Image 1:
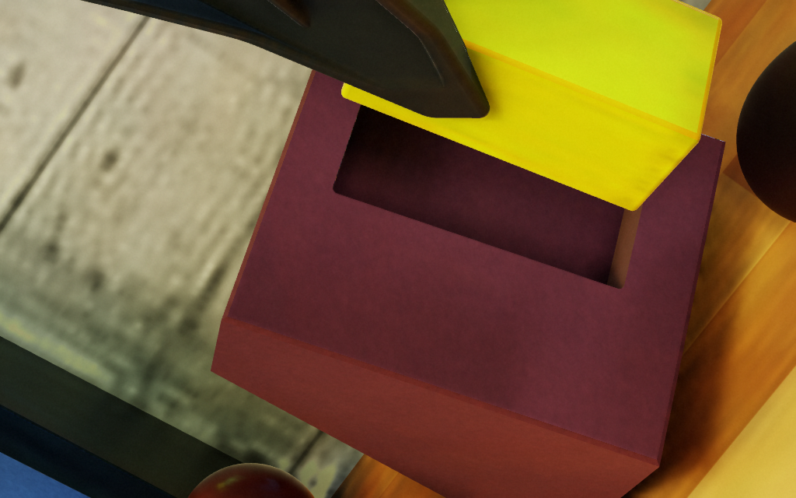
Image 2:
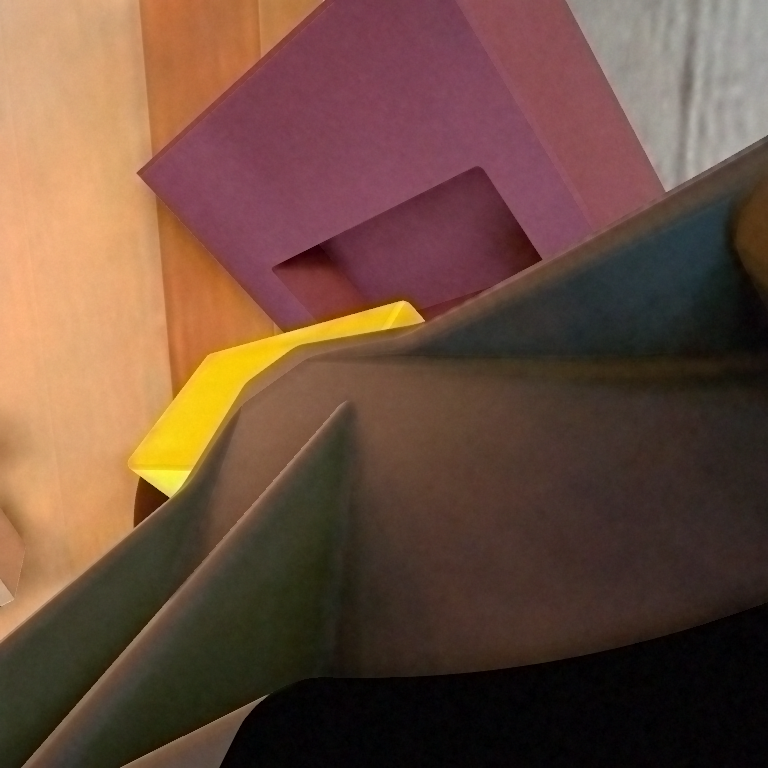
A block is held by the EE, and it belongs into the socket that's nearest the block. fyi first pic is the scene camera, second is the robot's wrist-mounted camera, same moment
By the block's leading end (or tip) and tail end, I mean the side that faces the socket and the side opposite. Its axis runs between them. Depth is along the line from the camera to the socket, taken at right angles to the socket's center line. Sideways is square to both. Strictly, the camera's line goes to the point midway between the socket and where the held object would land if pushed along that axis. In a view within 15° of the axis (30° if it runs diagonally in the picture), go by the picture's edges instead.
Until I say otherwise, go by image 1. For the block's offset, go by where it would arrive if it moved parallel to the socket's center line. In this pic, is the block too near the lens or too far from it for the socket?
Too near

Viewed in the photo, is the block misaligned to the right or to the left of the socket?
Left

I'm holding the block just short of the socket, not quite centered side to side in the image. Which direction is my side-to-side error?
Leftward.

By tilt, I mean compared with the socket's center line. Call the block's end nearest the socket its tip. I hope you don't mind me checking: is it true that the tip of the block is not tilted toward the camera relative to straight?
No

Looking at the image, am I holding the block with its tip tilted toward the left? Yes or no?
Yes

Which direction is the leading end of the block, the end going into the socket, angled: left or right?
left
